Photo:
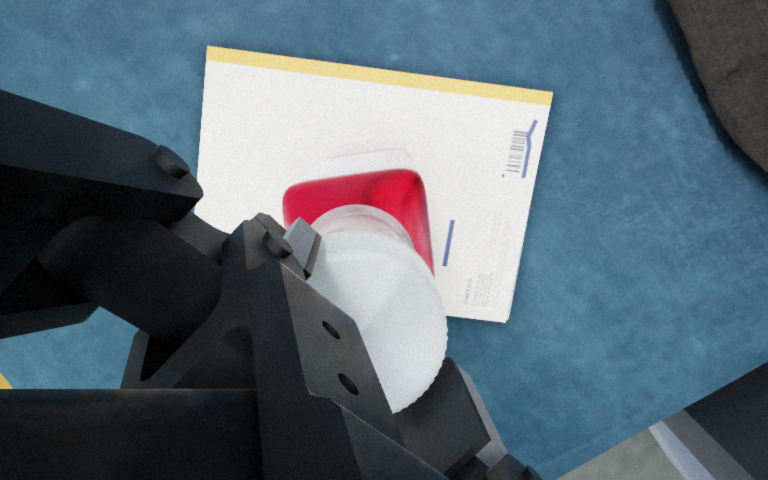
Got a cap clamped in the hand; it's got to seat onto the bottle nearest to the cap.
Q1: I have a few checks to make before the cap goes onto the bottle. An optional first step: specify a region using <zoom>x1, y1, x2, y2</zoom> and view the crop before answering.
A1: <zoom>270, 150, 530, 410</zoom>
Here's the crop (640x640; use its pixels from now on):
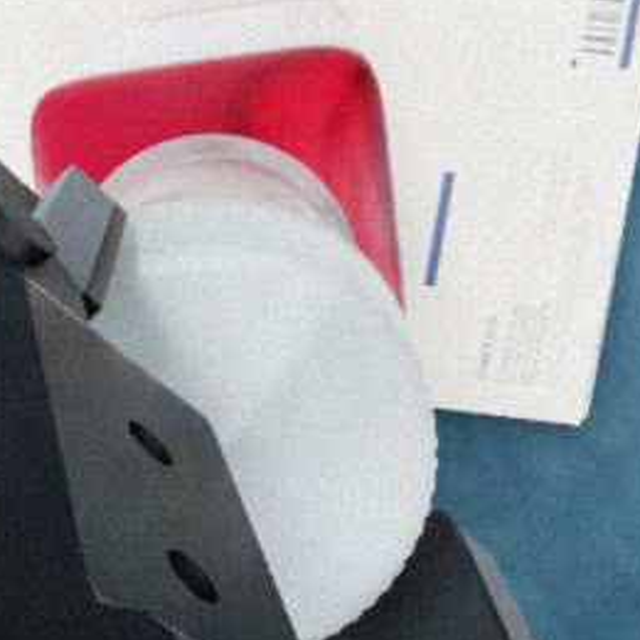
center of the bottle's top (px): [206, 325]
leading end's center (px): [218, 393]
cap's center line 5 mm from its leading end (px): [216, 412]
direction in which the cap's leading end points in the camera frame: [-0.01, -0.24, 0.97]
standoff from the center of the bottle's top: 0.0306 m
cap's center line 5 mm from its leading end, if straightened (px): [216, 411]
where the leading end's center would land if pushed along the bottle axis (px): [228, 307]
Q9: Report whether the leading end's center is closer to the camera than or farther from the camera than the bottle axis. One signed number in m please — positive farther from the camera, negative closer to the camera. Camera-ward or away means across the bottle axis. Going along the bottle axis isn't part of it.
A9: -0.0026
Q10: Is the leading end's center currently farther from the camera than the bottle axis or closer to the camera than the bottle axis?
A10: closer
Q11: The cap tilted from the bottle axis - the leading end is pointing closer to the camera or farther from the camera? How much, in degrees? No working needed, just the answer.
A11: closer, 1 deg
